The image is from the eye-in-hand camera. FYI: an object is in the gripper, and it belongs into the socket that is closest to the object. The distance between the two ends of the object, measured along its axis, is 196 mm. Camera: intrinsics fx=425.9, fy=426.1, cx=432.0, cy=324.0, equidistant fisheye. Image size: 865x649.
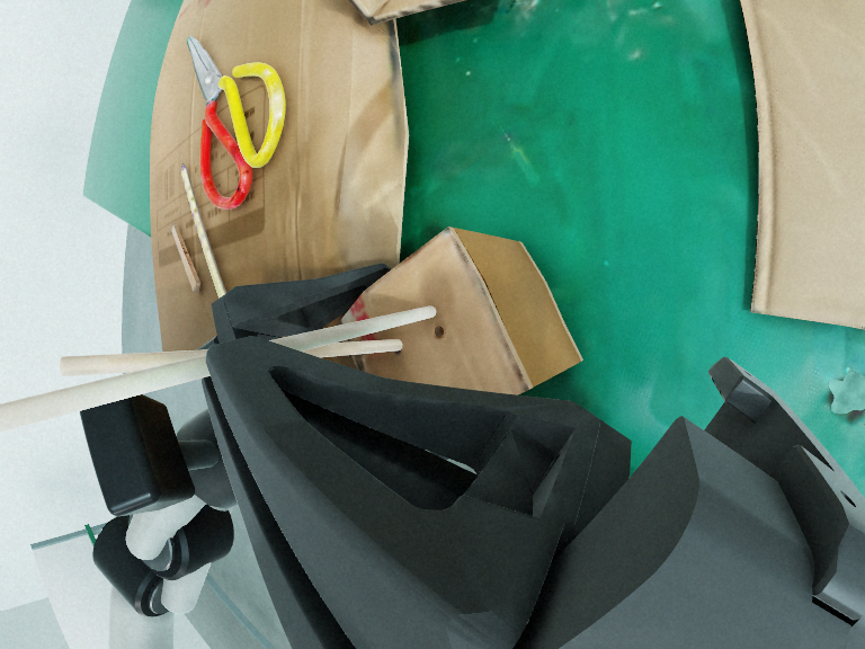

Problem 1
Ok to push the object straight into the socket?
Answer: Not yet. Swing the object's rear end 4° toward the top of the picture and 5° away from the viewer, pivoting on its leading end. Move the object 0.84 cm toward the bottom of the picture and 0.18 cm toward the viewer. Then guide it straight in.
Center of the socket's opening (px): (439, 331)
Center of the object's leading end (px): (431, 311)
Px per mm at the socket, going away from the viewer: 2.1
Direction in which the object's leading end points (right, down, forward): [0.47, -0.14, 0.87]
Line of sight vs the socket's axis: 33°
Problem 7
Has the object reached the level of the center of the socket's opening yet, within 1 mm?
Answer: Yes
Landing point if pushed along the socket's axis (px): (432, 311)
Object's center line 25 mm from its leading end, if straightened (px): (393, 315)
